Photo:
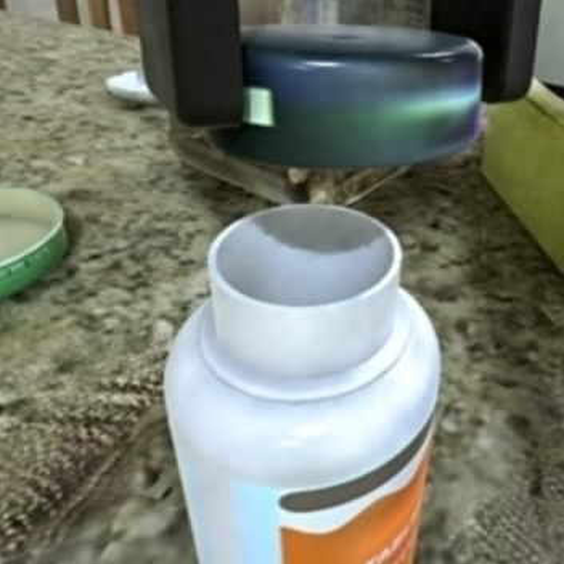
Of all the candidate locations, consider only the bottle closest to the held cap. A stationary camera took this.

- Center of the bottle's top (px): (308, 250)
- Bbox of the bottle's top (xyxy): [207, 203, 402, 312]
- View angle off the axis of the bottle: 55°
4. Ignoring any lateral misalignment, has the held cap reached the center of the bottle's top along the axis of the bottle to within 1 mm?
No
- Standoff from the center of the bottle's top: 22.4 mm
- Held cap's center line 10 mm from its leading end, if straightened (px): (349, 64)
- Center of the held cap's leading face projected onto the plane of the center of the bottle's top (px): (344, 249)
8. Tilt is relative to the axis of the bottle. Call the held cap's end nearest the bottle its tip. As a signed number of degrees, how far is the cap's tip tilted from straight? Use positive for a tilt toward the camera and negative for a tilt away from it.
+8°
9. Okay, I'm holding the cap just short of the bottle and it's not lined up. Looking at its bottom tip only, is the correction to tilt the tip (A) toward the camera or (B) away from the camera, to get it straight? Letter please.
B
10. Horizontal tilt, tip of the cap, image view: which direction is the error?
Right
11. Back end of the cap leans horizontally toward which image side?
Left
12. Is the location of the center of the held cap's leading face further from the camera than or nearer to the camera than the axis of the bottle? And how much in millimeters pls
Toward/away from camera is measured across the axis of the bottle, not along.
0.2 mm further
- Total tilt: 9°
